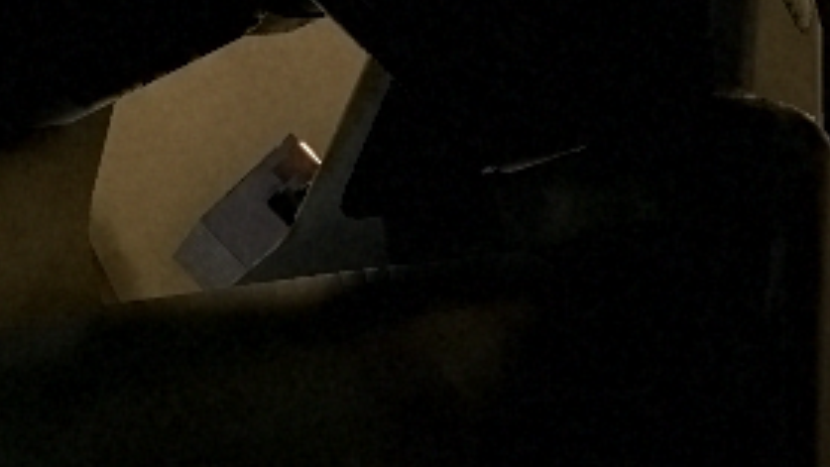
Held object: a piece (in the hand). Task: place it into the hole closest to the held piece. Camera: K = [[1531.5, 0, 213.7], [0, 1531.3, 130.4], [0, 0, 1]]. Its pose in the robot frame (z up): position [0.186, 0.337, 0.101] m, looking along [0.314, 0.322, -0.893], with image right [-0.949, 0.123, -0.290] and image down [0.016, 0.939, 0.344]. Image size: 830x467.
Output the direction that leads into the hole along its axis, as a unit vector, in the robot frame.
[0.42, 0.49, -0.76]
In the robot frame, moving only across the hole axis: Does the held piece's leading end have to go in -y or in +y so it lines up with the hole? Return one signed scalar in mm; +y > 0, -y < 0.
5.1
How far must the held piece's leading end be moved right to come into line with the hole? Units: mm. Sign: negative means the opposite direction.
2.3
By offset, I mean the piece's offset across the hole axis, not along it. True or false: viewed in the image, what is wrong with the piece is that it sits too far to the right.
False
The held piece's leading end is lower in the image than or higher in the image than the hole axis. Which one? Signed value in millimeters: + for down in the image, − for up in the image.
-5.5
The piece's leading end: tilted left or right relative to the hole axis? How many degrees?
Hard to tell from this view: somewhere between 29 degrees left and 5 degrees right. I'd look again from closer, or from another side.
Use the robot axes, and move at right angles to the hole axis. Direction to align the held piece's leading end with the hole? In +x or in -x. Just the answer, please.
-x
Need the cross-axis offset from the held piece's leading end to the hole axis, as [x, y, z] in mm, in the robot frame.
[-2.3, 5.1, 2.0]
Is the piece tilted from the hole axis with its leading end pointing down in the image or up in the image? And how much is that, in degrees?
Unclear from this view: somewhere between 19 degrees up and 16 degrees down. A closer look or another angle would help.
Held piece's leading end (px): (302, 199)
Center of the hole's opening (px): (313, 231)
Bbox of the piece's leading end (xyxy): [270, 166, 334, 232]
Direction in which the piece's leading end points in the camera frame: [-0.12, 0.18, 0.98]
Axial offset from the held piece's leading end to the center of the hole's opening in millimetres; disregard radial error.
Unclear from nearly end-on: roughly 0 to 18 mm. A look from the side would help.
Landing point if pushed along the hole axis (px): (300, 201)
